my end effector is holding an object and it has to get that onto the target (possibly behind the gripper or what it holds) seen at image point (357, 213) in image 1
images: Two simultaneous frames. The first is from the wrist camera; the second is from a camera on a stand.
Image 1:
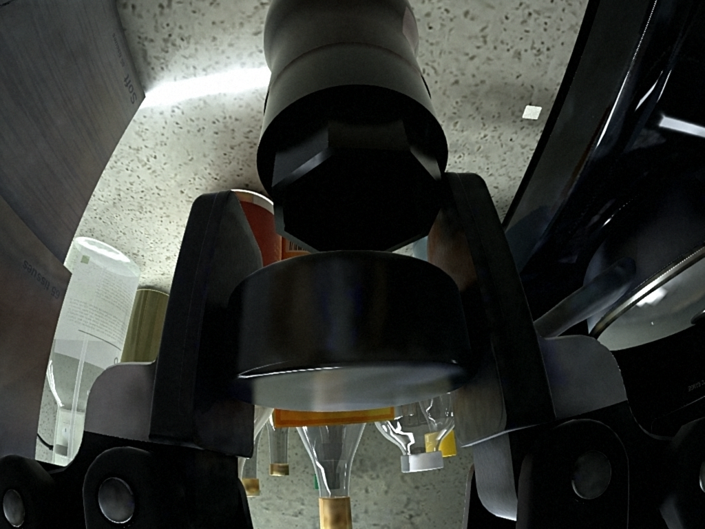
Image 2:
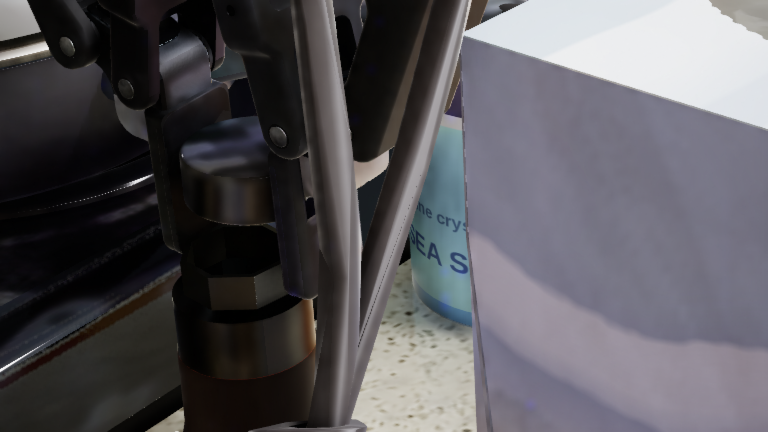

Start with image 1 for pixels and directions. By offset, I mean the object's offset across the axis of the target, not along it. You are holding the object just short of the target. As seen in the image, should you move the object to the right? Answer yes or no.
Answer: Yes
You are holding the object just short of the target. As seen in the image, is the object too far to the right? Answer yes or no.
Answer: No
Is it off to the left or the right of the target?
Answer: left
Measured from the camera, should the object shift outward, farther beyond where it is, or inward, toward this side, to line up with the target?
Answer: Inward
